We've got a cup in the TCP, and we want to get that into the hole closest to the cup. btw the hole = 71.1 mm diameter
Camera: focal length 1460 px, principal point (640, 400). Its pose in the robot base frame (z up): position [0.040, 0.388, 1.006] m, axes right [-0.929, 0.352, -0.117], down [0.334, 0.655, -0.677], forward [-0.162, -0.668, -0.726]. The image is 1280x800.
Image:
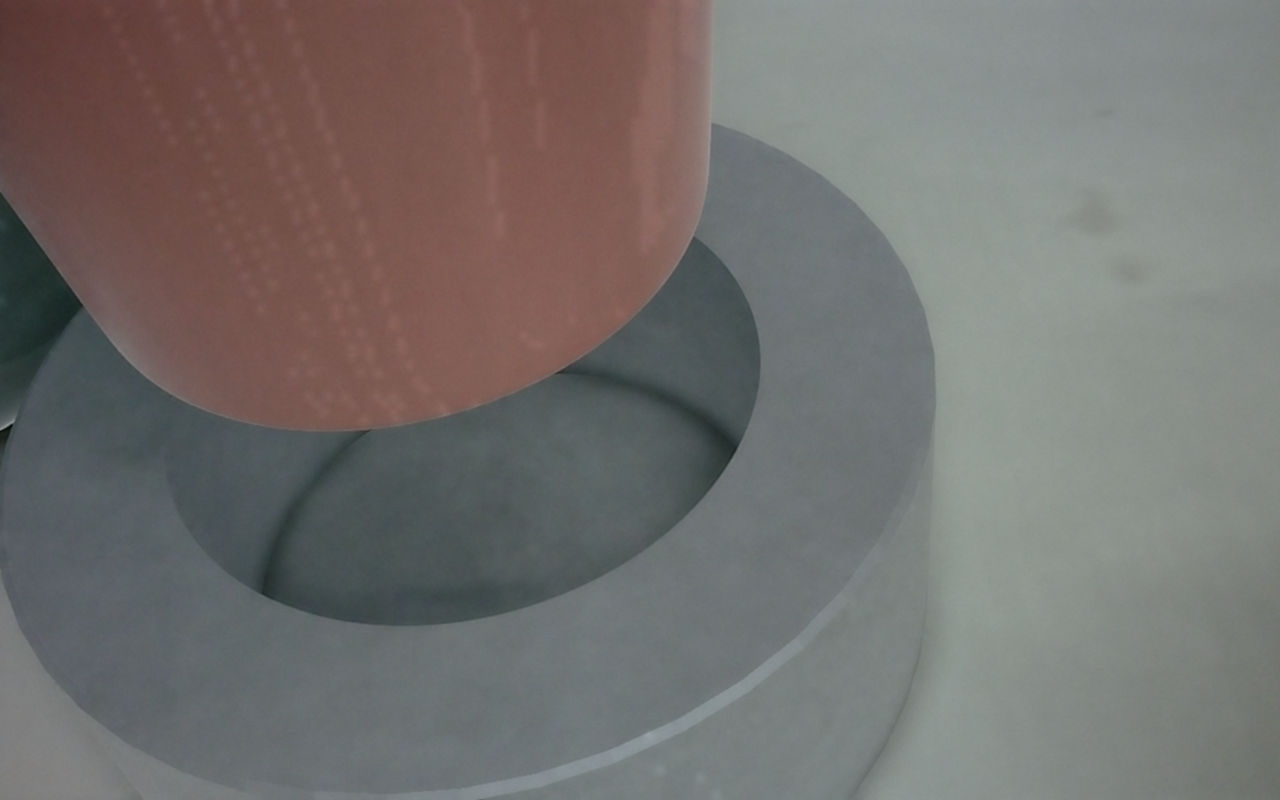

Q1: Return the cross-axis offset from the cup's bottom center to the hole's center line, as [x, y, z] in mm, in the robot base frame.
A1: [-1.2, -7.4, 0.0]

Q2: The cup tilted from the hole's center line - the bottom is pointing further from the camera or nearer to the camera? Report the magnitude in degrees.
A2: 0°

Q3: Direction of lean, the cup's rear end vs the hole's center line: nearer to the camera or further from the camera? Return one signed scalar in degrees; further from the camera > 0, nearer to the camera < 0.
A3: 0

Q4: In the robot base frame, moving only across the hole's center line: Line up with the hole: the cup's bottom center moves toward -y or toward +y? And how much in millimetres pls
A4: 7.4 mm -y

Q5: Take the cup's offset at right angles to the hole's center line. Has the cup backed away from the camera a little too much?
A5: No

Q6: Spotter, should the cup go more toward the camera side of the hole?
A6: No

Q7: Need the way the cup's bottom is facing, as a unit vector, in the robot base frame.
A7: [0.00, -0.01, -1.00]

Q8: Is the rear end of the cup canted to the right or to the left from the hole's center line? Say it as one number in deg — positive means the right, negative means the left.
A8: 0

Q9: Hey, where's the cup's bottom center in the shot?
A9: (404, 212)

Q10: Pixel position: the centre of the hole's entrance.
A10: (460, 374)

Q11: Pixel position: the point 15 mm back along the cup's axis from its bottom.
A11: (366, 87)

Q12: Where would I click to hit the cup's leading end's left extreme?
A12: (103, 297)

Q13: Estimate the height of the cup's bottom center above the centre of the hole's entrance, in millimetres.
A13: 30.9

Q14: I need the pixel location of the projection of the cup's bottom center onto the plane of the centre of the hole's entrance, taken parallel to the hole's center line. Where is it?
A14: (467, 419)

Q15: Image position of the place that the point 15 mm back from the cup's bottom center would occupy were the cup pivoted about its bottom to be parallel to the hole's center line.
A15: (366, 87)

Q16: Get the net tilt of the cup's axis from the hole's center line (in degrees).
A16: 0
